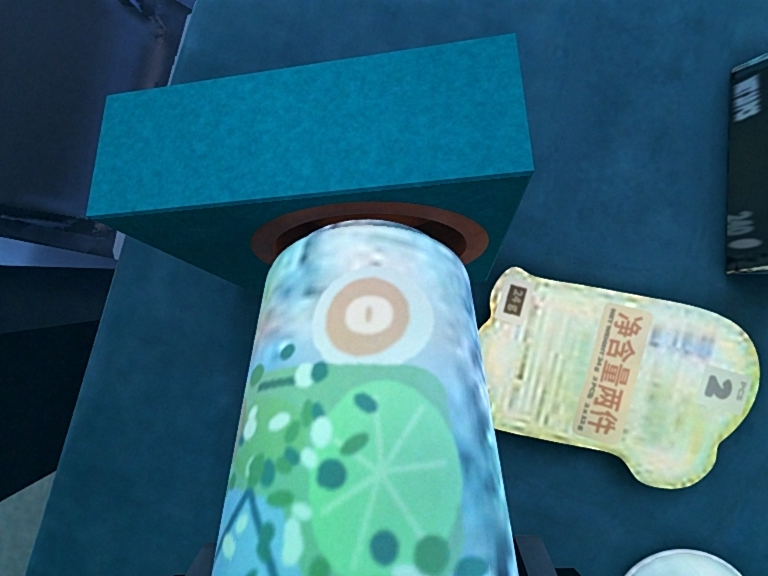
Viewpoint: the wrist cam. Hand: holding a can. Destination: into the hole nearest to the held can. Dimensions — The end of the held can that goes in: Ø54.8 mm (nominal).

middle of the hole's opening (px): [371, 253]
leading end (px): [369, 270]
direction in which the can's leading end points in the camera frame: [-0.02, -0.84, 0.54]
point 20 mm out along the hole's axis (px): [372, 314]
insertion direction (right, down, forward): [-0.03, -0.97, 0.24]
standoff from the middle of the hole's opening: 9.1 mm
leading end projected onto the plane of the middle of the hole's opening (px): [368, 240]

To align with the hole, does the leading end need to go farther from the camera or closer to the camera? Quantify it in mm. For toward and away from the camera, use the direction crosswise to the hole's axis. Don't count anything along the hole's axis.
farther, 11.5 mm

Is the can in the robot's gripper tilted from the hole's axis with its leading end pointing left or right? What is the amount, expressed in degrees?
right, 1 degree

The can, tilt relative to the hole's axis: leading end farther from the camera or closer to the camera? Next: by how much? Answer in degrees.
farther, 19 degrees

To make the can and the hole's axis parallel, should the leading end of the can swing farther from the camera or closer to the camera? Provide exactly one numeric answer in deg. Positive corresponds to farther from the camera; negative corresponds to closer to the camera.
-19
